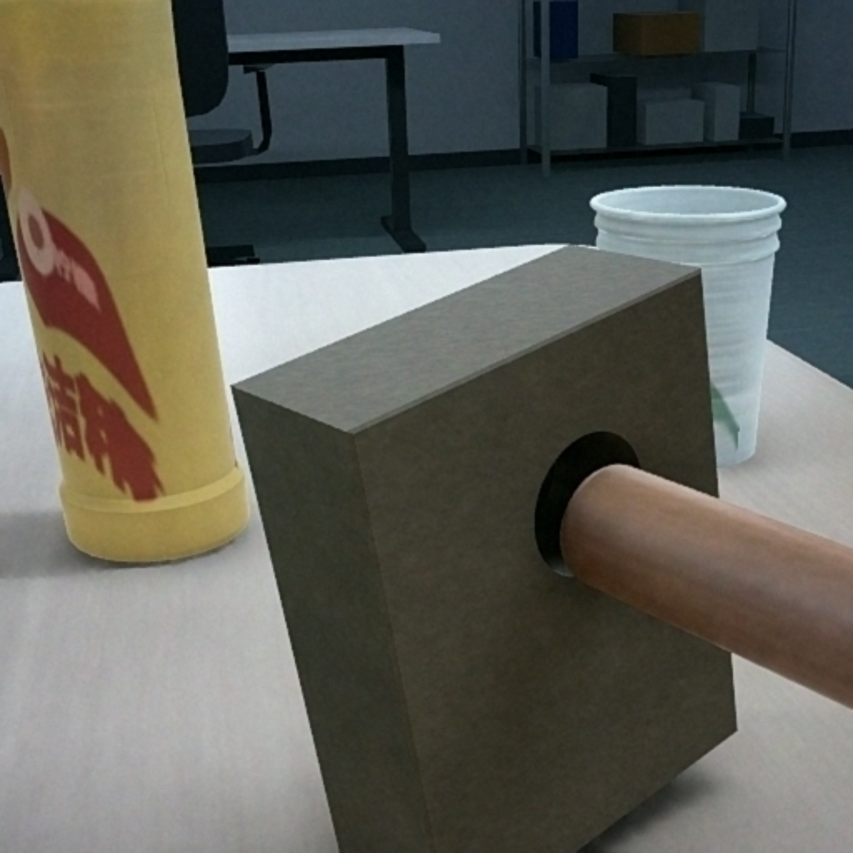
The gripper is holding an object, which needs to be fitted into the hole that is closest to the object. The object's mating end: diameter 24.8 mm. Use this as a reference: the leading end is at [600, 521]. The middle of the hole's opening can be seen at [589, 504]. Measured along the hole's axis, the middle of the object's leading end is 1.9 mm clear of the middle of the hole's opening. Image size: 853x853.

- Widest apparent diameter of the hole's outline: 151 px
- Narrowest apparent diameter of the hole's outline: 100 px
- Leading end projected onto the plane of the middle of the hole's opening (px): [593, 518]
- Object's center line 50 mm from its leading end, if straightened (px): [809, 602]
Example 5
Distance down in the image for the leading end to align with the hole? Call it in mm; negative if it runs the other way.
-2.4
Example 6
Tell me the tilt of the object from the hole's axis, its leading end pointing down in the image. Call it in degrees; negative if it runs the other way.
-1
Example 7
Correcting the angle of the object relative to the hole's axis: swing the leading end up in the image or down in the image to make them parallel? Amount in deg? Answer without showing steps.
Down, 1 degree
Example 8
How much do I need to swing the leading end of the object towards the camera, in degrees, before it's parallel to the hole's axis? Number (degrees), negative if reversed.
0
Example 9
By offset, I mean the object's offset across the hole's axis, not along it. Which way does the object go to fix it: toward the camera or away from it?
Toward the camera, 2.7 mm.
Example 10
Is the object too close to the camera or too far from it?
Too far
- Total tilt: 1 degree
